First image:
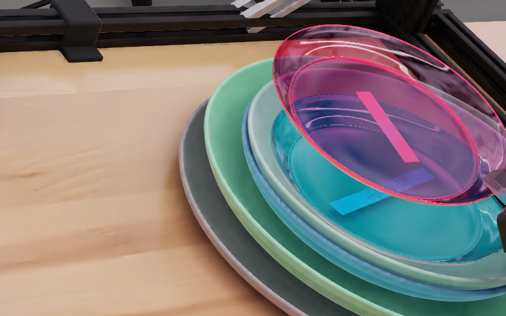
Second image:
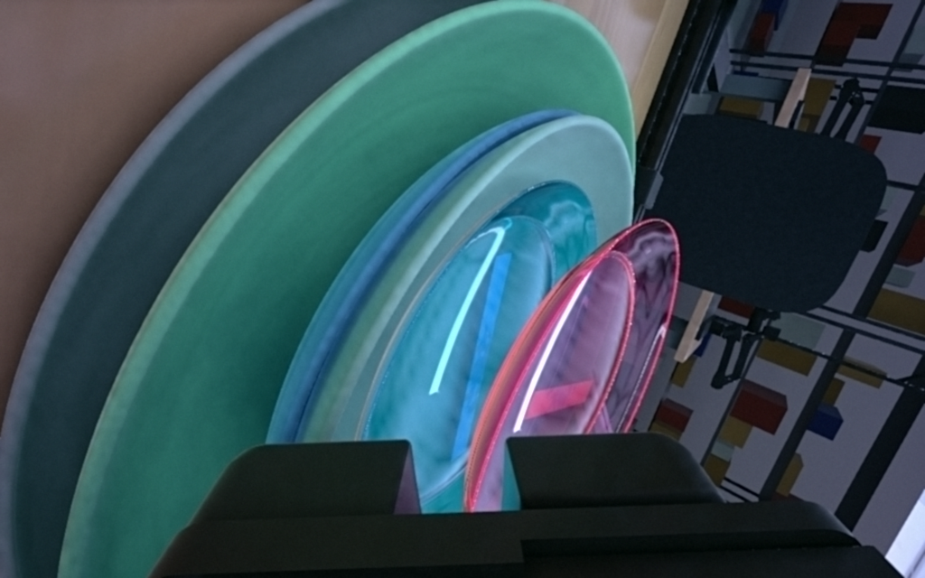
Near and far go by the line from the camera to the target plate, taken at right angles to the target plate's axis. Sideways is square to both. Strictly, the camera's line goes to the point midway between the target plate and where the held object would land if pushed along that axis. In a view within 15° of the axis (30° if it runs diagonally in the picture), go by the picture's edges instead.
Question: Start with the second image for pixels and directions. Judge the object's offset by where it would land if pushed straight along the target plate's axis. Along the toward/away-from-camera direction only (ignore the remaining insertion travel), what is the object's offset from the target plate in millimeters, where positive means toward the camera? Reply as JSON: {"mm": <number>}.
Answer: {"mm": -27.3}

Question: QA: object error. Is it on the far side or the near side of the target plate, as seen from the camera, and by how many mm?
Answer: Far side, 27.3 mm

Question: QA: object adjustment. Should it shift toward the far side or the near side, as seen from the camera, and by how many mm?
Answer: Near side, 27.3 mm

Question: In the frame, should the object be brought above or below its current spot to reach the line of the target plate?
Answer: Below

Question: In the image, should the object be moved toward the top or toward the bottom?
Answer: Bottom

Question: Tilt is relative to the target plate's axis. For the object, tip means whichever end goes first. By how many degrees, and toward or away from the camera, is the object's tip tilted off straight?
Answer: 5 degrees, away from the camera.

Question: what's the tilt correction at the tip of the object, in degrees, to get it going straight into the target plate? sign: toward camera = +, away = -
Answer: +5°

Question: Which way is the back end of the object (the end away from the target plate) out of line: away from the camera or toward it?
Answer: Toward it
